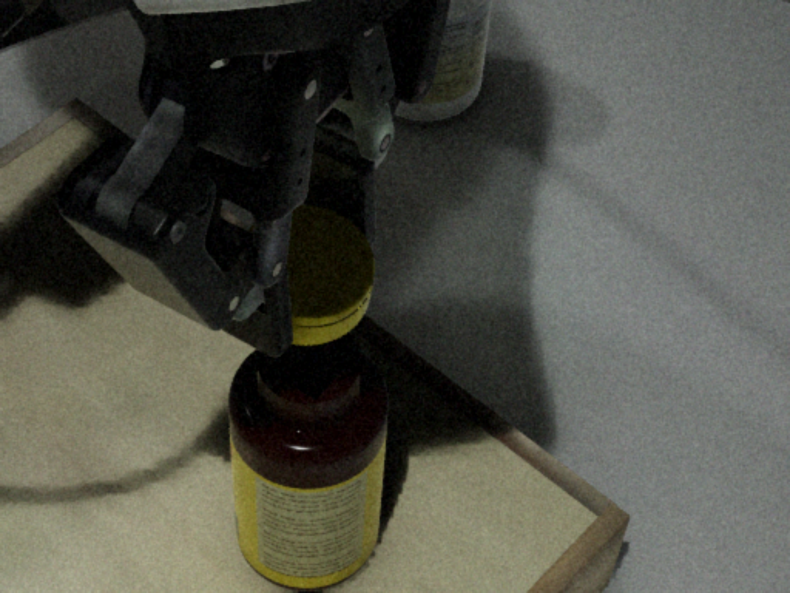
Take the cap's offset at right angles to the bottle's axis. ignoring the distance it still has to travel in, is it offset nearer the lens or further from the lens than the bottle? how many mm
further from the lens, 3.1 mm
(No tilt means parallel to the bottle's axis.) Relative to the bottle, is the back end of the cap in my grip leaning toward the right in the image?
Yes
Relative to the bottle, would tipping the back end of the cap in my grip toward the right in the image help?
No
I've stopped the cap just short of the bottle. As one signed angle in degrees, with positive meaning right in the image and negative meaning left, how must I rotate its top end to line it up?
-6°
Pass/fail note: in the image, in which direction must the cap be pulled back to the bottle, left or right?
Right
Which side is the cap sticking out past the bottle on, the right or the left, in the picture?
left
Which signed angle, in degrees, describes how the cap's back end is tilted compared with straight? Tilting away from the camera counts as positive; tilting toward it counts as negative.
-6°
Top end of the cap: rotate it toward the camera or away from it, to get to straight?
Away
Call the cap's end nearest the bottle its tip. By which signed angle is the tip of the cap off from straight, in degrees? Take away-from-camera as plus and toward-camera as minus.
+6°
